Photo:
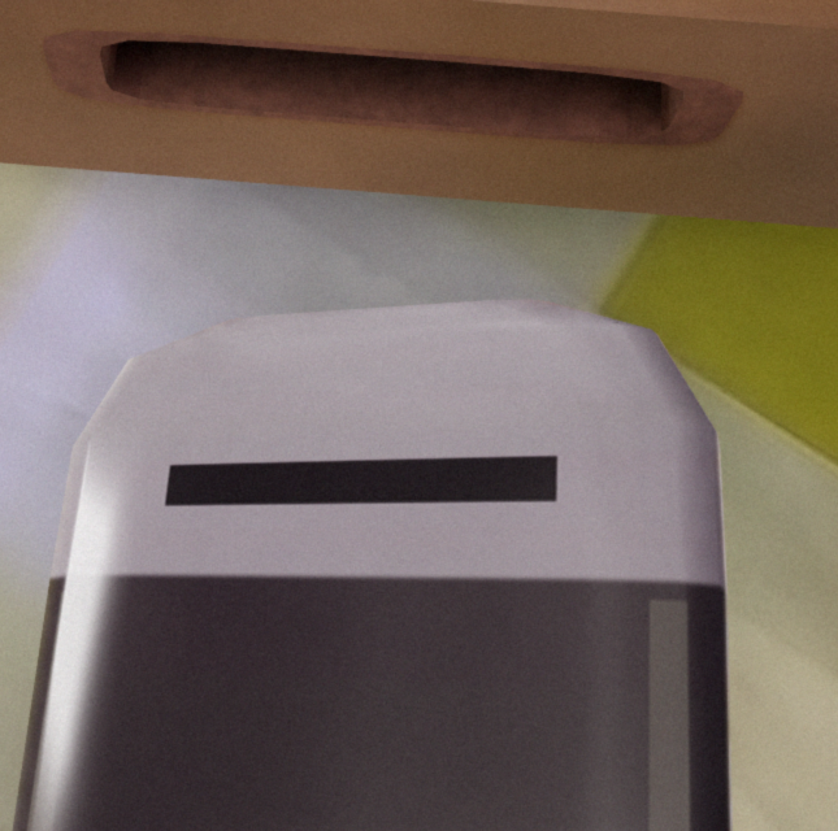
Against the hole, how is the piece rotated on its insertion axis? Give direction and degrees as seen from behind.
Anticlockwise 21.5°
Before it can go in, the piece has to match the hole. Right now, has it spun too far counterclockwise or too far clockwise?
counterclockwise
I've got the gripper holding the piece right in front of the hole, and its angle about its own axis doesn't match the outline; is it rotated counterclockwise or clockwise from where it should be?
It's rotated 21.5° counterclockwise from where it should be.
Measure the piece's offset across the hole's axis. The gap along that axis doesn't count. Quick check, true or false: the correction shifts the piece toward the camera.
False
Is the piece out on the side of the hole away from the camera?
No
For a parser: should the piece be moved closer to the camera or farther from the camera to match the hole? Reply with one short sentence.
It should be moved farther from the camera.
